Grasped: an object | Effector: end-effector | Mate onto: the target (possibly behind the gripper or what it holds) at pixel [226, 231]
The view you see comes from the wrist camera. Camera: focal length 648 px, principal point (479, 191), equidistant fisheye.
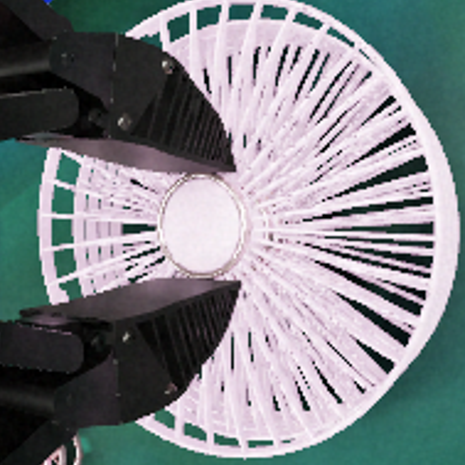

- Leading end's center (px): (218, 225)
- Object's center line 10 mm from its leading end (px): (202, 225)
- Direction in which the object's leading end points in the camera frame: [0.10, 0.04, 0.99]
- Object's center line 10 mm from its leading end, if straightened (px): (202, 226)
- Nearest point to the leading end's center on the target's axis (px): (212, 232)
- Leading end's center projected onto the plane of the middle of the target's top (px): (232, 225)
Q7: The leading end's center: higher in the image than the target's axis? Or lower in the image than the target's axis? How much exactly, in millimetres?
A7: Higher, 2.0 mm
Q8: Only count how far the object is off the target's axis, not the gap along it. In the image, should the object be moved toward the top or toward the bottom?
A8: Bottom
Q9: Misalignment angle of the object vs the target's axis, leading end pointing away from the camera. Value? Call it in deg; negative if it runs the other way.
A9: 0
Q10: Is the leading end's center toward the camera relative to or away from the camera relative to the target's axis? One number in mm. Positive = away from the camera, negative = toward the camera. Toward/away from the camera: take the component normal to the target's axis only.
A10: -2.5
